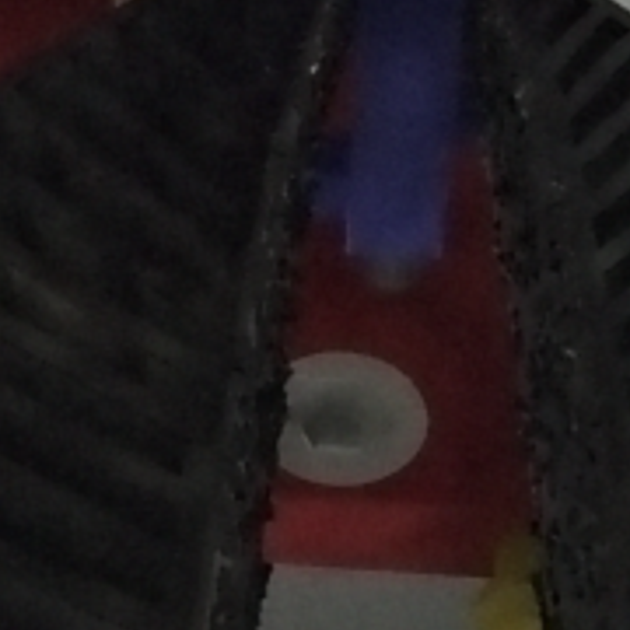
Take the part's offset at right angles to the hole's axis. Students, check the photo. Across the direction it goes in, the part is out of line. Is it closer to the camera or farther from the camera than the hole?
Farther
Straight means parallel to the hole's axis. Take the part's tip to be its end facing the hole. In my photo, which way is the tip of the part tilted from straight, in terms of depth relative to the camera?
Away from the camera
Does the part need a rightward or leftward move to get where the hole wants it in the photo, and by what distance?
Leftward, 3.2 mm
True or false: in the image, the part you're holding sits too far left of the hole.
False
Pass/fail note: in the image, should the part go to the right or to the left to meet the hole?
To the left
